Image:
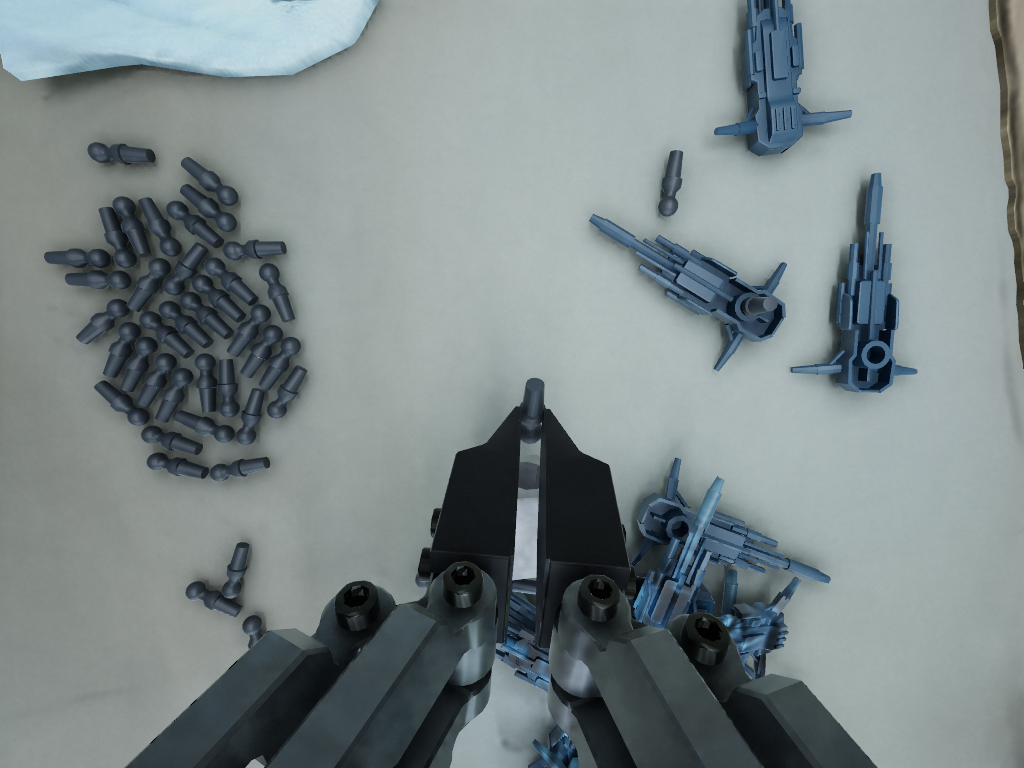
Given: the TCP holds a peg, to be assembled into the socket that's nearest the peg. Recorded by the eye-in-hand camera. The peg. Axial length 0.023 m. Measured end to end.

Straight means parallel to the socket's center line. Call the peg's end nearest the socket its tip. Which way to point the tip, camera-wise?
Toward the camera.
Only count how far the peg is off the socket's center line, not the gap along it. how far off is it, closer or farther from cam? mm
farther, 1 mm
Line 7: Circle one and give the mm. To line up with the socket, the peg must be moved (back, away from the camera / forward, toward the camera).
Forward, toward the camera, 1 mm
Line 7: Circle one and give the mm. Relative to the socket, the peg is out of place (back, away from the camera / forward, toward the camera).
Back, away from the camera, 1 mm
